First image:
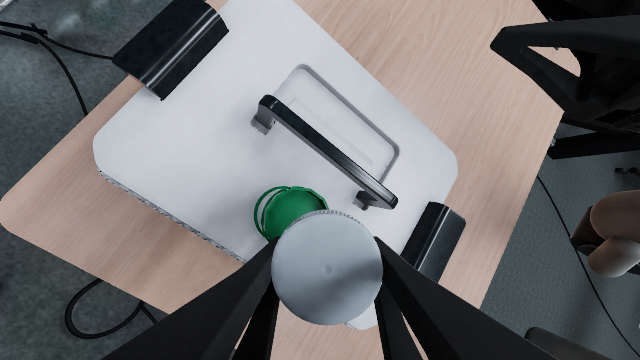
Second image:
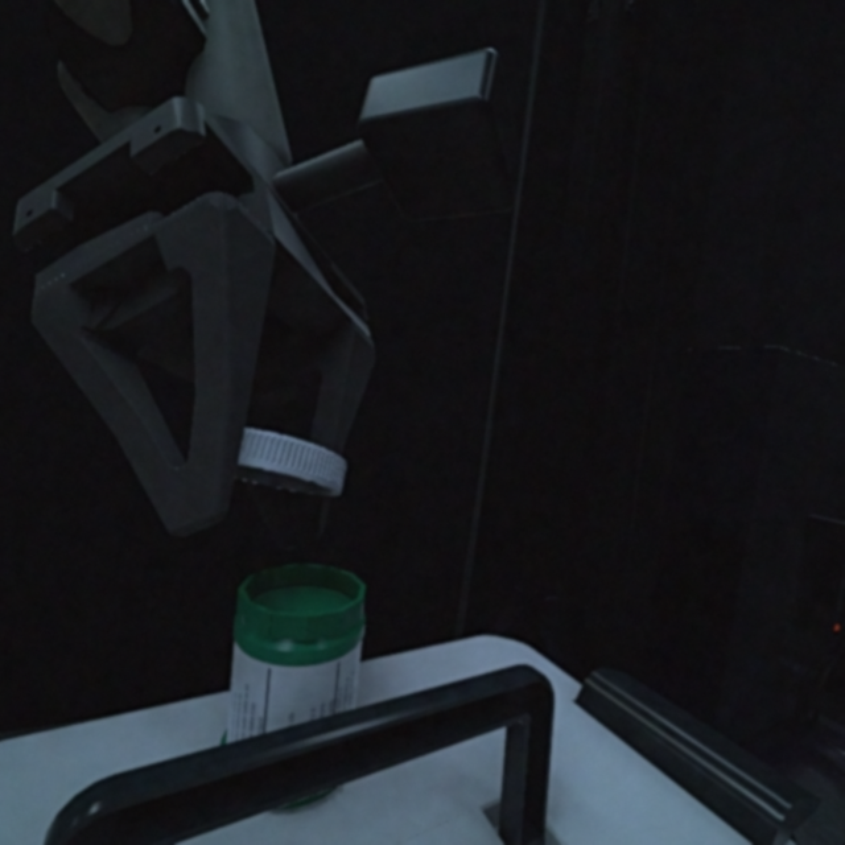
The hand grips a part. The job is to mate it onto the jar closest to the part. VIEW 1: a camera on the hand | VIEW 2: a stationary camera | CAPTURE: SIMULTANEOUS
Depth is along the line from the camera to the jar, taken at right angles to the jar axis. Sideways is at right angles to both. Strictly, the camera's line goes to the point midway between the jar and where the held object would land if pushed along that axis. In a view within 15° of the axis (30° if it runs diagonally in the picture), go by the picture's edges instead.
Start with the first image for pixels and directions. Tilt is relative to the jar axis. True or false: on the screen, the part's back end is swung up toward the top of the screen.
False
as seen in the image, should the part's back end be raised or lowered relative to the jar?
it should be raised.
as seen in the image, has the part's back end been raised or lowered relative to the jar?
it's been lowered.
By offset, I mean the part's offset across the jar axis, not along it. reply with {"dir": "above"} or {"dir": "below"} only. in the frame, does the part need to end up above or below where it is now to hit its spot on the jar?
{"dir": "above"}
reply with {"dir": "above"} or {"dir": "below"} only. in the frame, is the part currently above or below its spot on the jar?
{"dir": "below"}
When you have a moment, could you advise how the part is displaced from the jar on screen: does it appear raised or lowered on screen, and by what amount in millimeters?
Lowered, 8.8 mm
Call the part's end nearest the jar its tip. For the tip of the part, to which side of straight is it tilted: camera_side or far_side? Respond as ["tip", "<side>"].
["tip", "far_side"]
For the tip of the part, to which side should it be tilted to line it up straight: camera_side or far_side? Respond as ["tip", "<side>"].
["tip", "camera_side"]
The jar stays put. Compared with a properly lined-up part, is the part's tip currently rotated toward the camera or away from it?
The tip is rotated 16° away from the camera.
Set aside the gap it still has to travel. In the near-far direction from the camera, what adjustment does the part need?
Move it nearer the camera.
